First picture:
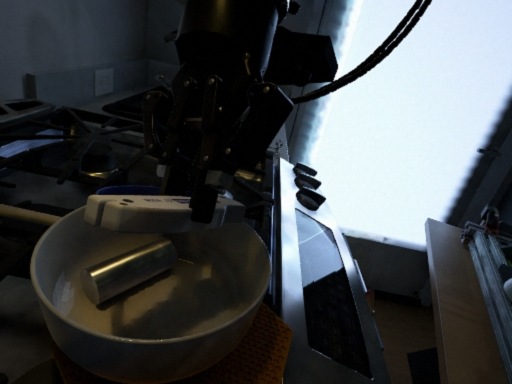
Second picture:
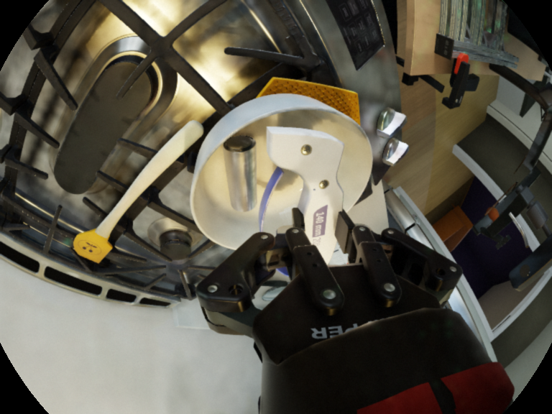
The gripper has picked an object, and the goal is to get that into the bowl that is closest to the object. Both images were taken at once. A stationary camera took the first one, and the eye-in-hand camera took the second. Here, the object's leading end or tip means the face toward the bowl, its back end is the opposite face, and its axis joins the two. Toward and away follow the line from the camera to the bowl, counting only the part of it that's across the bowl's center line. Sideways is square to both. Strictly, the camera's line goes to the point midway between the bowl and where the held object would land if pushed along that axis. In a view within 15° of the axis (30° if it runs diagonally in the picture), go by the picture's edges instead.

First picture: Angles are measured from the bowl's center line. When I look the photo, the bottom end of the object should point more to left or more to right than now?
right
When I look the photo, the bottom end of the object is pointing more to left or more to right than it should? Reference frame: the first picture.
left
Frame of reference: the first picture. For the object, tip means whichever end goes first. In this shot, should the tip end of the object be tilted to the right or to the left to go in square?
It should be tilted to the right.
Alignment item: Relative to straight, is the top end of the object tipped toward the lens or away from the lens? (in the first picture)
The top end is tipped 16.4° away from the lens.
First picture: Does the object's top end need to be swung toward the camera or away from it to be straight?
The top end needs to be swung toward the camera.
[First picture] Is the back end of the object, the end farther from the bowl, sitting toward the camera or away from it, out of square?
Away from it
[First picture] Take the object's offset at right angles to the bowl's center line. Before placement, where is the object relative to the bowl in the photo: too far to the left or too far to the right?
It's too far to the right.
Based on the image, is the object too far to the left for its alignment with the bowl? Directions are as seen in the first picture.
No
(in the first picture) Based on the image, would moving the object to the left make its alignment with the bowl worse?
No
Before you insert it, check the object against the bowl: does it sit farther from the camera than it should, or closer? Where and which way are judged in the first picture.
Farther
